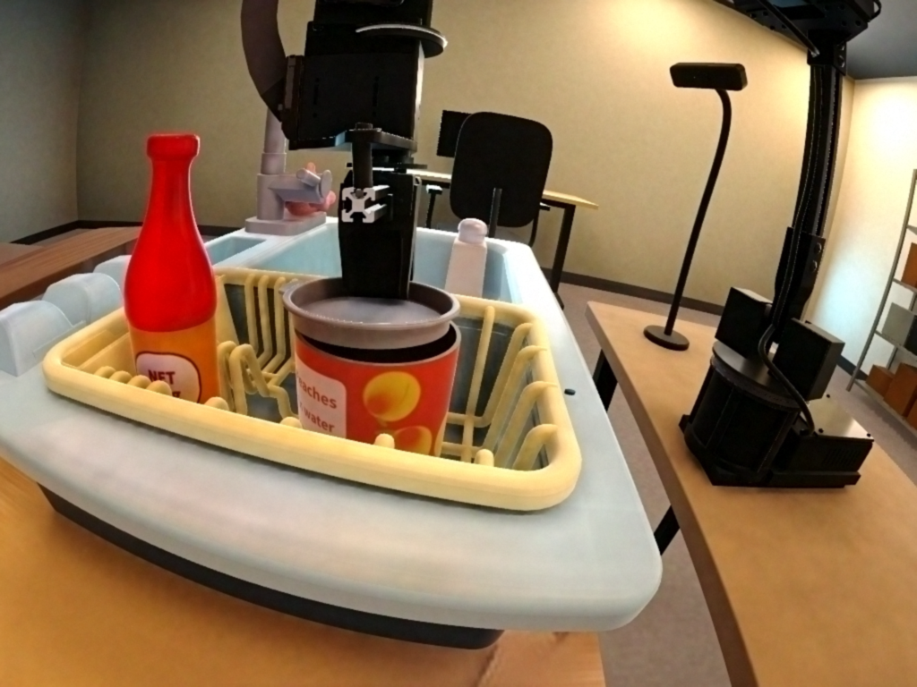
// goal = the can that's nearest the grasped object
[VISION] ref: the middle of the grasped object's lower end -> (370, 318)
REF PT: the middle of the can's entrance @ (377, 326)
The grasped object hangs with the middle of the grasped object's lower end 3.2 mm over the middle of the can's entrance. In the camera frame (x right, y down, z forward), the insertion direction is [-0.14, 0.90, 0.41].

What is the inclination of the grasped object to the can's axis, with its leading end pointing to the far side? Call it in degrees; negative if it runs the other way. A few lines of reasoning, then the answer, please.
If it were straight, the grasped object would be seen about 68° from end-on
It's seen about 71° from end-on
Its rear end leans 71 - 68 = 3° to the far side, so its leading end points to the near side
Final answer: -3
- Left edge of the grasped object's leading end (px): (292, 314)
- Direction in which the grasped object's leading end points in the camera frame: [-0.12, 0.93, 0.36]
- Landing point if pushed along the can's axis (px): (370, 326)
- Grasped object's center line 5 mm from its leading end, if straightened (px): (371, 306)
